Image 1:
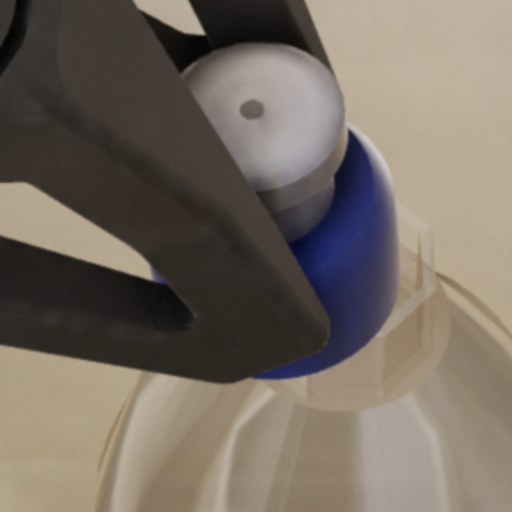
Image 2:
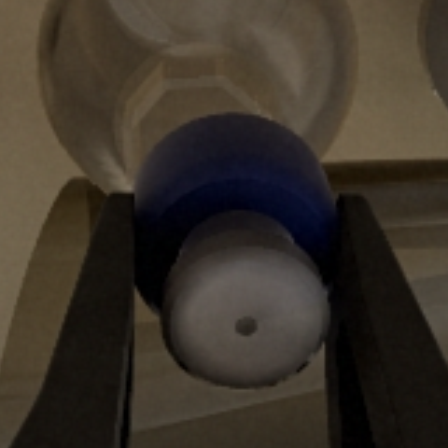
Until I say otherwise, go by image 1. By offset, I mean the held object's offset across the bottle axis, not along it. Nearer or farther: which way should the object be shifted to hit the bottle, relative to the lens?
Farther
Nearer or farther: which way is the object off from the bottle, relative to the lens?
Nearer
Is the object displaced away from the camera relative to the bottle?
No
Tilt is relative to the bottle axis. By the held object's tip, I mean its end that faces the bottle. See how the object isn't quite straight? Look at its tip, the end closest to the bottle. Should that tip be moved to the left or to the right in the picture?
Left
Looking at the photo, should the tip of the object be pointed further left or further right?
It should be pointed further left.
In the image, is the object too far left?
Yes
